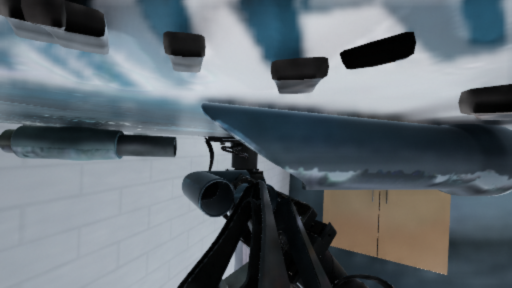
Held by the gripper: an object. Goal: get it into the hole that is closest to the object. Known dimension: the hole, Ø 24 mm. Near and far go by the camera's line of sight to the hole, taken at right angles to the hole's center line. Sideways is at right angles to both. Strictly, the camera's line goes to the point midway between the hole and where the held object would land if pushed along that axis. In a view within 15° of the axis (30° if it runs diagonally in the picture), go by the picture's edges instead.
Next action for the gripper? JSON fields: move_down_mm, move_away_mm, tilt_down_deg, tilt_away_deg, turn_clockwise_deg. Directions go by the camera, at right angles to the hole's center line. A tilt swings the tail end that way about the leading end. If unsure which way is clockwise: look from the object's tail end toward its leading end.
{"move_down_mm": 9.2, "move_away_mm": -14.3, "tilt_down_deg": 12, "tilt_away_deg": -2, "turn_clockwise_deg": 0}
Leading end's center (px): (244, 197)
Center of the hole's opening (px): (217, 198)
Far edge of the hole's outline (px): (231, 204)
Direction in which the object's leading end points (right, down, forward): [-0.62, 0.14, 0.77]
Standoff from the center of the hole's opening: 8.4 mm
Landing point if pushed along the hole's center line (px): (239, 194)
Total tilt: 12 deg
